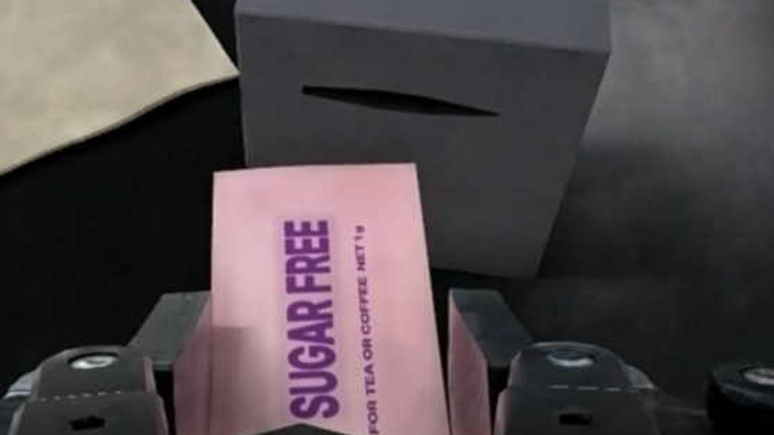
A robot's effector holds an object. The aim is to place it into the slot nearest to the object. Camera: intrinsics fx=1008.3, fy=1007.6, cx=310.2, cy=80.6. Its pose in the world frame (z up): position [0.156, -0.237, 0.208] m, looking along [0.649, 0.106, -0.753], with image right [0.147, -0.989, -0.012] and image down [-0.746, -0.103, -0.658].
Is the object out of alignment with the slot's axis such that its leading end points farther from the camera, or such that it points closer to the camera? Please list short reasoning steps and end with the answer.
If it were straight, the object would be seen about 54° from end-on
It's seen about 56° from end-on
Its back end leans 56 - 54 = 2° farther from the camera, so its leading end points closer to the camera
Answer: Closer
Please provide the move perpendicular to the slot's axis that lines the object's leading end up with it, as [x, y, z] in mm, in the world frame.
[0.0, -13.1, -7.6]
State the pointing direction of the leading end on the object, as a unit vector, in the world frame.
[0.98, 0.18, 0.04]
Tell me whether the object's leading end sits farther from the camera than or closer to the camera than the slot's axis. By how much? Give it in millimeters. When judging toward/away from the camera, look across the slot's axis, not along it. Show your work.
Leading end at (314, 166), slot at (399, 102)
Gap along the axis ≈ 22.8 mm
Pushed straight in, it lands at (332, 69)
Its miss has a component of 23.0 px closer to the camera
Scale that way ≈ 3.43 px/mm
Offset = 23.0 / 3.43 = 6.7 mm
Answer: Closer, 6.7 mm
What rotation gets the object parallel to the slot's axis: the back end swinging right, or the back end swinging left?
Left
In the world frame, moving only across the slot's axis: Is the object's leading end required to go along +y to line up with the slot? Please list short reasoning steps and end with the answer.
Move right ≈ 13.5 mm, along [0.00, -1.00, -0.07]
Move farther from the camera ≈ 6.7 mm, along [0.00, 0.07, -1.00]
y: 13.5 × -1.0 + 6.7 × 0.07 = -13.0 mm
Answer: No
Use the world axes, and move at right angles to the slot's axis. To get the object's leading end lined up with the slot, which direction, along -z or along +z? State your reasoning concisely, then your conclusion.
Move right ≈ 13.5 mm, along [0.00, -1.00, -0.07]
Move farther from the camera ≈ 6.7 mm, along [0.00, 0.07, -1.00]
z: 13.5 × -0.07 + 6.7 × -1.0 = -7.6 mm
Answer: -z
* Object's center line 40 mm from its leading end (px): (325, 389)
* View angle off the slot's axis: 50°
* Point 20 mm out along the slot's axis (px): (389, 186)
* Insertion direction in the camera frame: [0.15, -0.75, 0.65]
